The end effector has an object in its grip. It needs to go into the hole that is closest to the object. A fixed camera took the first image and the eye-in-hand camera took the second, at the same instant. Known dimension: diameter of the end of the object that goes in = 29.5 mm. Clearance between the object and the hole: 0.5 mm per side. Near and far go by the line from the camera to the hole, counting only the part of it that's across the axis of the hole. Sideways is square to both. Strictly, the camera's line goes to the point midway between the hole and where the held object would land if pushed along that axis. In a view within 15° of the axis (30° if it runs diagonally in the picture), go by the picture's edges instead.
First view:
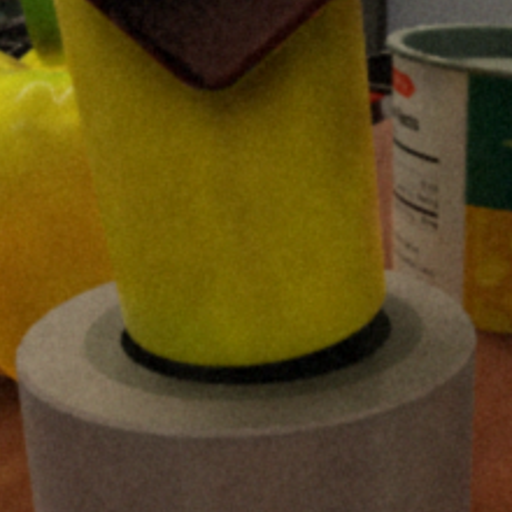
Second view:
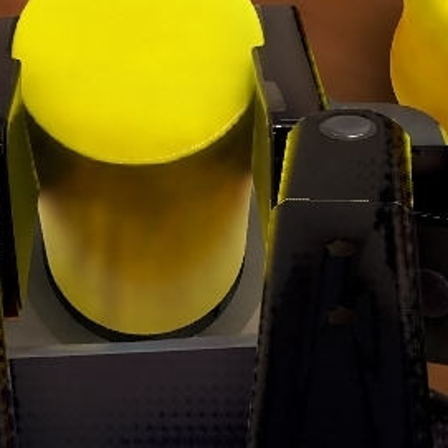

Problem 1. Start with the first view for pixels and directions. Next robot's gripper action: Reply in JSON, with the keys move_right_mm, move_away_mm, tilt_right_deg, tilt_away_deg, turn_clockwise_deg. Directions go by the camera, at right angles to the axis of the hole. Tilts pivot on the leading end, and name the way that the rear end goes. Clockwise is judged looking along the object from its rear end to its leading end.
{"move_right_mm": 0.0, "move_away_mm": 0.2, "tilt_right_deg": 5, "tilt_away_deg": 6, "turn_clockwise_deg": 0}
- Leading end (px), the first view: (260, 301)
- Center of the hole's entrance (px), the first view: (261, 328)
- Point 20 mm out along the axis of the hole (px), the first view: (254, 168)
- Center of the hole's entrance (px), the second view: (144, 243)
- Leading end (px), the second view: (145, 236)
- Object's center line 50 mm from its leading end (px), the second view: (138, 79)
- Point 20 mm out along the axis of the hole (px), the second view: (159, 199)
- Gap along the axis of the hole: 3.6 mm
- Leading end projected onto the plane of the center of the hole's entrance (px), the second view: (143, 243)
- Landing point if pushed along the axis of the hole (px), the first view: (261, 328)
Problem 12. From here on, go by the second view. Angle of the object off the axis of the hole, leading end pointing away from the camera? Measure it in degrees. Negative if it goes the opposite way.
-1
